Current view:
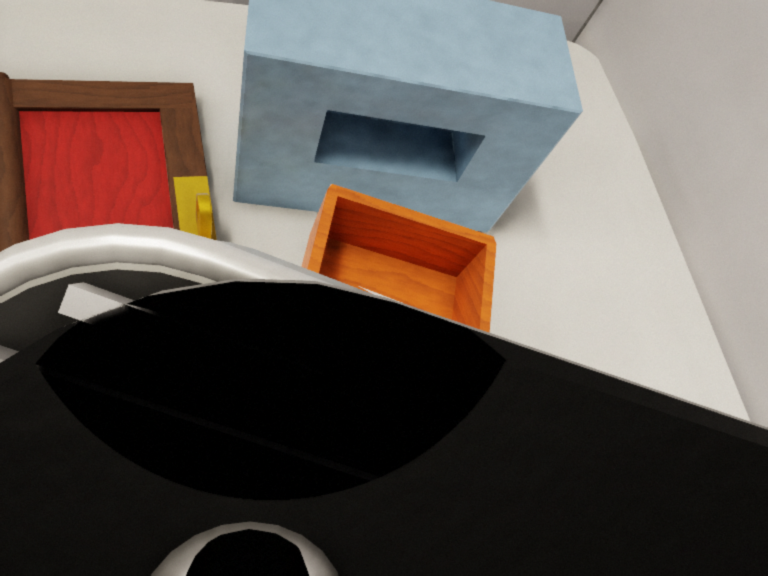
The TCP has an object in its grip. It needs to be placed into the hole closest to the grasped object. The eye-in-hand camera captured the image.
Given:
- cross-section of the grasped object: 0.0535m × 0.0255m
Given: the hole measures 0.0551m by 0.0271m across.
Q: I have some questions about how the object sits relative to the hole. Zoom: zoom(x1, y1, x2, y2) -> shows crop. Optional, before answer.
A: zoom(260, 20, 610, 370)
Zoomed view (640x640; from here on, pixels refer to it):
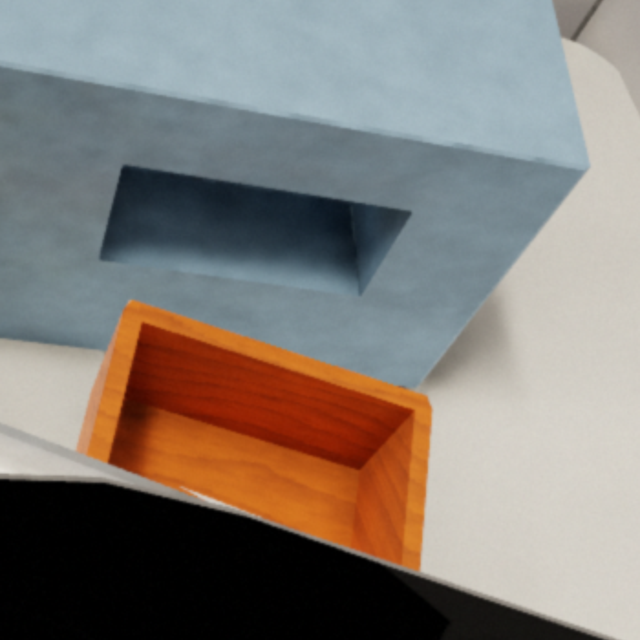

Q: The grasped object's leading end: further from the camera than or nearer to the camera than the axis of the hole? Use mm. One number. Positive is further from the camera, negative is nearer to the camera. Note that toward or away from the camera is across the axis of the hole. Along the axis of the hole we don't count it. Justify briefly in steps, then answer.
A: Leading end at (259,385), hole at (251,236)
Gap along the axis ≈ 37.3 mm
Pushed straight in, it lands at (250,215)
Its miss has a component of 21.1 px nearer to the camera
Scale that way ≈ 3.48 px/mm
Offset = 21.1 / 3.48 = 6.1 mm
=> -6.1

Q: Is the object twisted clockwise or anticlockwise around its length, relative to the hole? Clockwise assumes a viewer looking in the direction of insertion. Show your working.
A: Across its leading end, its midline runs from (112,338) to (399,429)
Matched to the hole, that would run from (111,342) to (402,425)
So it's rolled about 3° clockwise
=> clockwise

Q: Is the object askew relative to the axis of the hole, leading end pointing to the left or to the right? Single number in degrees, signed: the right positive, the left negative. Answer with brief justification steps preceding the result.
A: Leading end at (259,385)
20 mm back along its center line: (242,484)
If it were straight, that would be at (265,489)
The difference has a component of 22.2 px to the left
At about 6.11 px/mm, that's 22.2 / 6.11 = 3.6 mm
Its rear end leans asin(3.6 / 20) = 10° that way, so its leading end points to the right
=> +10

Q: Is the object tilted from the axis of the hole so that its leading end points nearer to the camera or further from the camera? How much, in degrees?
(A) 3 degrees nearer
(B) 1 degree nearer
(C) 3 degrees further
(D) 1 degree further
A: C

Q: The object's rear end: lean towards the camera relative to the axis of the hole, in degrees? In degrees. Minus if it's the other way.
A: +3

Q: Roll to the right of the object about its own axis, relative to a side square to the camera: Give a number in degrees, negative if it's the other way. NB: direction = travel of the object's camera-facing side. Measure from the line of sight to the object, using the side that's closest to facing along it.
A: +14

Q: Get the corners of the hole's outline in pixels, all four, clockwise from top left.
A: (122,164), (413,211), (360,296), (98,260)

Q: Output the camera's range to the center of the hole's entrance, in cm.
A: 21.8 cm

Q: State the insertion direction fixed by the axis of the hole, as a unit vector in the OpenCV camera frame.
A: [-0.03, -0.89, 0.45]

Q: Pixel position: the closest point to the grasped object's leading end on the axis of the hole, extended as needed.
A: (260,403)

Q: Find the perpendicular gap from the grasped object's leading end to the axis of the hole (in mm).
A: 6.1
